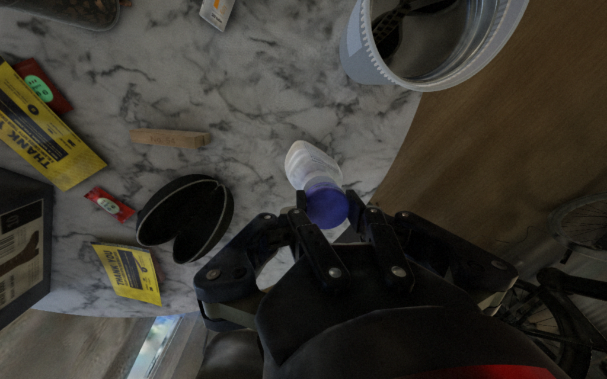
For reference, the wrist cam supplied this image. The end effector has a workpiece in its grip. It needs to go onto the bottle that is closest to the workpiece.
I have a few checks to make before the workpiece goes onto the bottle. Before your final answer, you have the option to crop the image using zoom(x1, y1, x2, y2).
zoom(280, 150, 380, 250)
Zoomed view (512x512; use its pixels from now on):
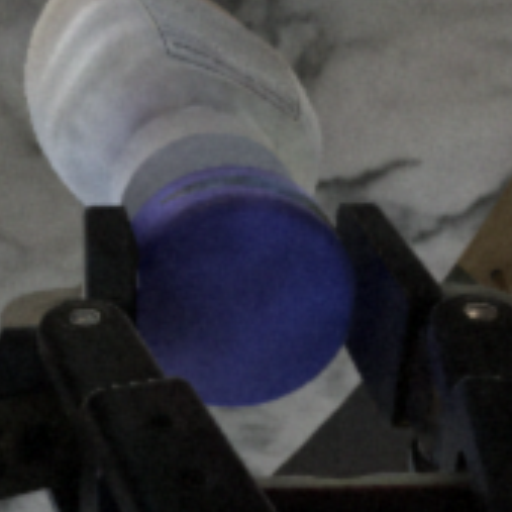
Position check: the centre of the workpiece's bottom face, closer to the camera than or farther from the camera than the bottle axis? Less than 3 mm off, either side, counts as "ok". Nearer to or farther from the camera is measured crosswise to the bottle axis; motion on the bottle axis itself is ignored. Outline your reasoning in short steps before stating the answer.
Leading end at (227, 269), bottle at (210, 217)
Gap along the axis ≈ 18.0 mm
Pushed straight on, it lands at (211, 225)
Its miss has a component of 7.3 px farther from the camera
Scale that way ≈ 4.65 px/mm
Offset = 7.3 / 4.65 = 1.6 mm
Answer: ok
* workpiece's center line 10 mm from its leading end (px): (236, 297)
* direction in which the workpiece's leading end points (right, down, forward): [-0.06, -0.41, 0.91]
